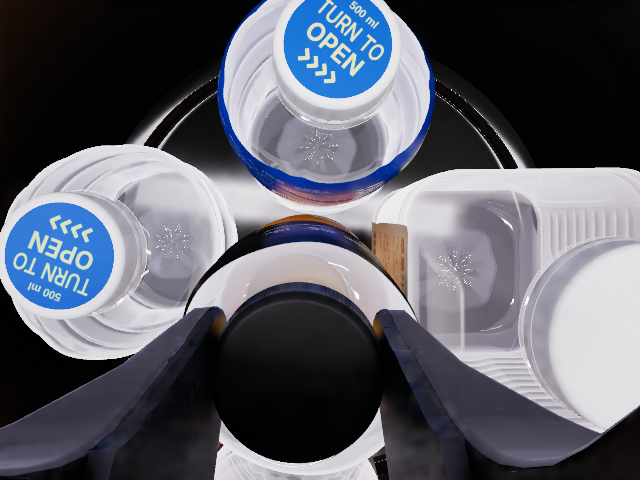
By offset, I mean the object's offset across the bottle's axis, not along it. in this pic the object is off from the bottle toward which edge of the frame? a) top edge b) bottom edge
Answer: a

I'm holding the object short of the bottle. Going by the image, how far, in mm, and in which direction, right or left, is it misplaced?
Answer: 1.0 mm, right

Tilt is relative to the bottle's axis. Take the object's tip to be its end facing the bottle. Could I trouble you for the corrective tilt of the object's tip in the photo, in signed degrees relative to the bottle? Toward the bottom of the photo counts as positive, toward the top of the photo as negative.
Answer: +3°

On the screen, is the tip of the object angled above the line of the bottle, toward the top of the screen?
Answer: Yes
